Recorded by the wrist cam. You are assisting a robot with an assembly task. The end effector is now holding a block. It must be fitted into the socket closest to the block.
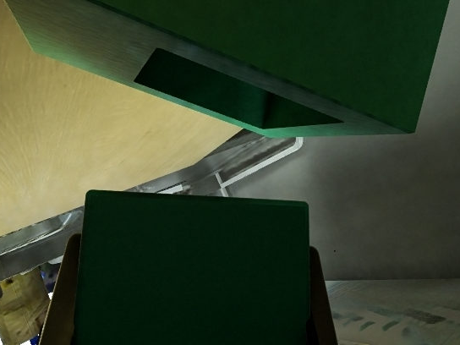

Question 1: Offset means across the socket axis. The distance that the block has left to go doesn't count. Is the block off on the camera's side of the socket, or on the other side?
the camera's side
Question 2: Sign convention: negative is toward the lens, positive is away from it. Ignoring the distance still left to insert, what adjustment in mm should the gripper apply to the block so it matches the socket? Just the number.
5.4
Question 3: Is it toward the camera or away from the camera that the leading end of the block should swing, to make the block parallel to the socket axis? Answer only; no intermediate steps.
toward
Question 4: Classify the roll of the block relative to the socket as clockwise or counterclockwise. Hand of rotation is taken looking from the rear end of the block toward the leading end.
counterclockwise
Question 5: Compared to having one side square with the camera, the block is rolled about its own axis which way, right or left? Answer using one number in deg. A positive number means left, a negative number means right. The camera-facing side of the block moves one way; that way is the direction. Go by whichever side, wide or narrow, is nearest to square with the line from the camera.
-5
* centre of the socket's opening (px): (223, 98)
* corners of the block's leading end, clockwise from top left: (85, 188), (312, 201), (256, 208), (110, 200)
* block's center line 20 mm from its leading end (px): (187, 274)
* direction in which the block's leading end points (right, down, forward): [0.05, -0.98, 0.20]
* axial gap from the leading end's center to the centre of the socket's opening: 32.0 mm
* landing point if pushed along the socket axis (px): (224, 95)
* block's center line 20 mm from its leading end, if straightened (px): (170, 269)
